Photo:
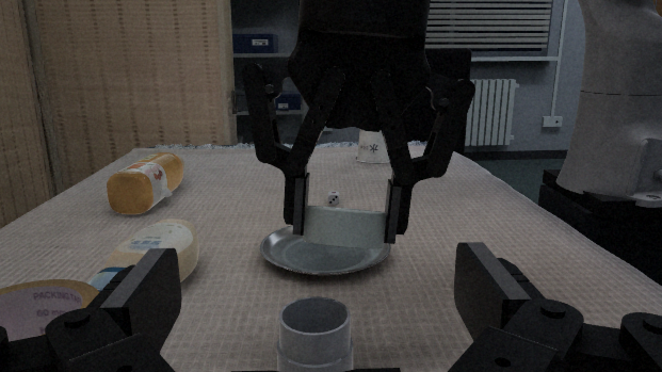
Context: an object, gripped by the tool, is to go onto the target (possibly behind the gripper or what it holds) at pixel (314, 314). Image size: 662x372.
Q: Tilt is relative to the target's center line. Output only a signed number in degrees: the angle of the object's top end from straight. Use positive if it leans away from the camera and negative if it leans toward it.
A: 17.7

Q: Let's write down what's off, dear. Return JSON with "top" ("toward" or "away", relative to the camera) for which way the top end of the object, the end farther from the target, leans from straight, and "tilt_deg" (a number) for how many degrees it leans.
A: {"top": "away", "tilt_deg": 17.7}

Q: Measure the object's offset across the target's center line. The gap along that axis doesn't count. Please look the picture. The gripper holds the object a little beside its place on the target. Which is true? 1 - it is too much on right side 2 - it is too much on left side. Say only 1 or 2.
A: 1

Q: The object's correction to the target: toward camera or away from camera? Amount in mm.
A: Toward camera, 15 mm.

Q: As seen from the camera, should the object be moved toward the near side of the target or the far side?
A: near

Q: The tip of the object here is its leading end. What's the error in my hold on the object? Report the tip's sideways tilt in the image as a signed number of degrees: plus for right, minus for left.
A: -5.2°

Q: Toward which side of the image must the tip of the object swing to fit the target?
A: Right
